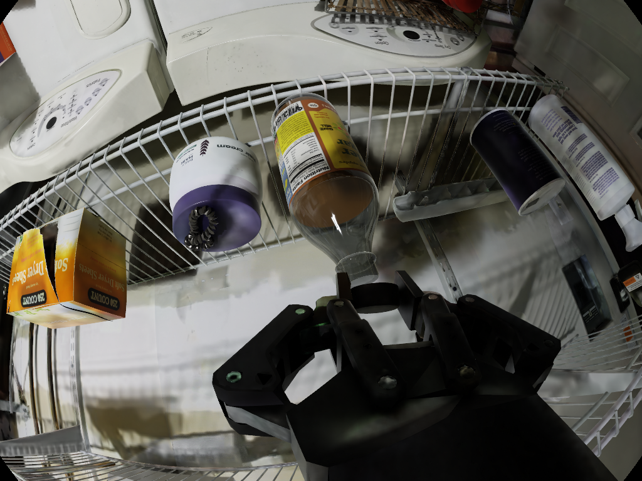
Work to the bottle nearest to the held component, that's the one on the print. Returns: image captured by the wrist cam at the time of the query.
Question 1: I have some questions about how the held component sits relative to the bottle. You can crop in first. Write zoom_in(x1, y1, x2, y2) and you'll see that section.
zoom_in(310, 240, 410, 340)
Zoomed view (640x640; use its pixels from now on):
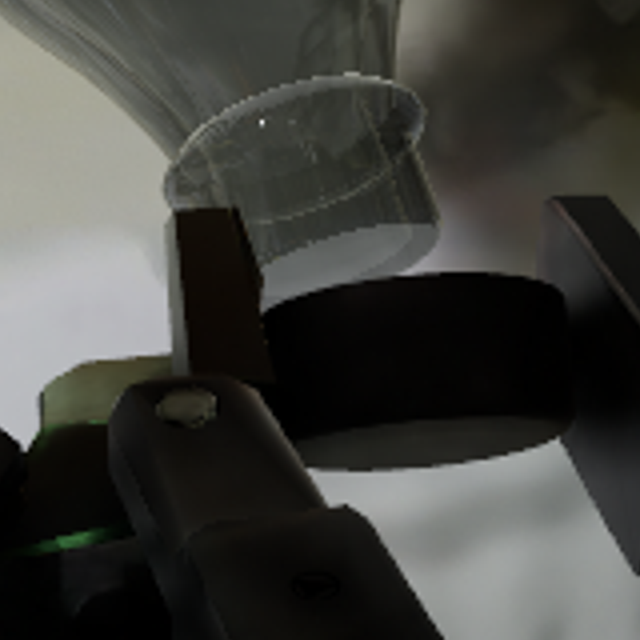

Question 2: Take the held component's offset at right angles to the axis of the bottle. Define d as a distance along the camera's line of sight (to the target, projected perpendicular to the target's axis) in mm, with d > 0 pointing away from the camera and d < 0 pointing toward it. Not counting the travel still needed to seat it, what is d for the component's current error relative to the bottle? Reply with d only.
-11

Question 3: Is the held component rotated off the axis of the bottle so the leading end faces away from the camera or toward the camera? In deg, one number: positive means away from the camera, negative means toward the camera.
-0.6

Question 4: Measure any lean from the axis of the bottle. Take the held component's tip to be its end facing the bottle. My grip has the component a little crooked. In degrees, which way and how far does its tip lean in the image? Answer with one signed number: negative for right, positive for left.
-13.2°

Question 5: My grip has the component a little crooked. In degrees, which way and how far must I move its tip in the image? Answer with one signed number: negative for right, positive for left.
13.2°
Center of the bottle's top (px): (333, 272)
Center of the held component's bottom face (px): (408, 315)
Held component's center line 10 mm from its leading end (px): (416, 417)
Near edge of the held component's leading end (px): (397, 274)
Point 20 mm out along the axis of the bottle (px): (391, 453)
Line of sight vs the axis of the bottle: 73.1°
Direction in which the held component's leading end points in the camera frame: [-0.02, -0.91, 0.42]

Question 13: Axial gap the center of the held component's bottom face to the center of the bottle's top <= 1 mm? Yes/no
No
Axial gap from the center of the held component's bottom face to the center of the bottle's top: 10 mm
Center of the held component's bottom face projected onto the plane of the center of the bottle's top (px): (377, 222)
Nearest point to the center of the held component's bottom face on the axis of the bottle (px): (361, 360)
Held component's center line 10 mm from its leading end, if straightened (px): (440, 412)
